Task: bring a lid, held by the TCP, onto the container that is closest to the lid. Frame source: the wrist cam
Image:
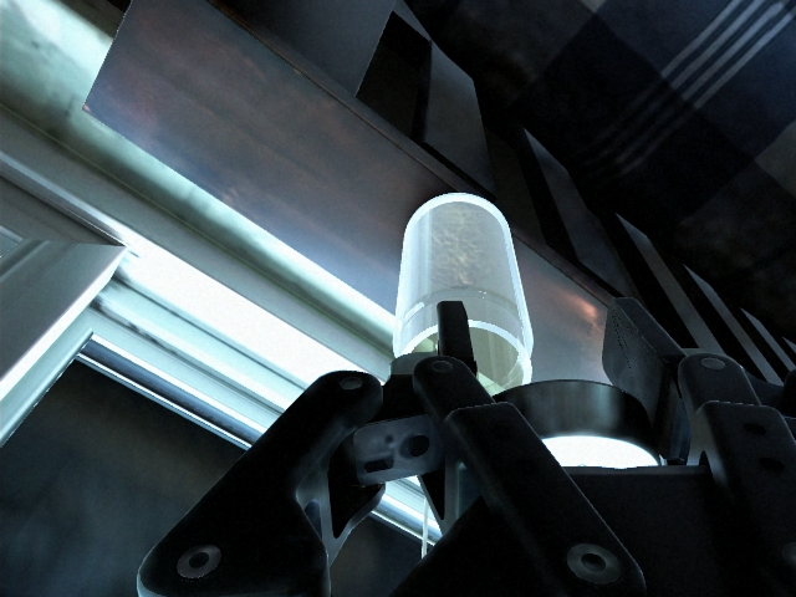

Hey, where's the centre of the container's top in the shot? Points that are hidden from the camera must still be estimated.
[464, 375]

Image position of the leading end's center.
[551, 429]

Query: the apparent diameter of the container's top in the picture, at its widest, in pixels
134

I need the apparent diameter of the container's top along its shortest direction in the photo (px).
103

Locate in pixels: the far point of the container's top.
[472, 424]

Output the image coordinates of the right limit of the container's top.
[532, 367]

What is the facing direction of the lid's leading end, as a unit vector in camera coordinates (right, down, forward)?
[0.02, -0.75, 0.66]

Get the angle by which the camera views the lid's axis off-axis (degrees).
62

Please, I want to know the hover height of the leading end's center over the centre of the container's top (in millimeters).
26.7

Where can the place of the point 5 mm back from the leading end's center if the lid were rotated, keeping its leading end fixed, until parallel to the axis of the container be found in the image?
[555, 444]

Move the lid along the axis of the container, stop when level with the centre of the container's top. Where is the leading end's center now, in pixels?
[536, 360]

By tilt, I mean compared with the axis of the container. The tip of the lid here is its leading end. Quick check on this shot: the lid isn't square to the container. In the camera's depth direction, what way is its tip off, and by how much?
Toward the camera, 17°

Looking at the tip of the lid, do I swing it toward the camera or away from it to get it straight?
Away

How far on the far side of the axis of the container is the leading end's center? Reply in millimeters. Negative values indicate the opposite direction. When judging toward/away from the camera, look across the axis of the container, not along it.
-2.0
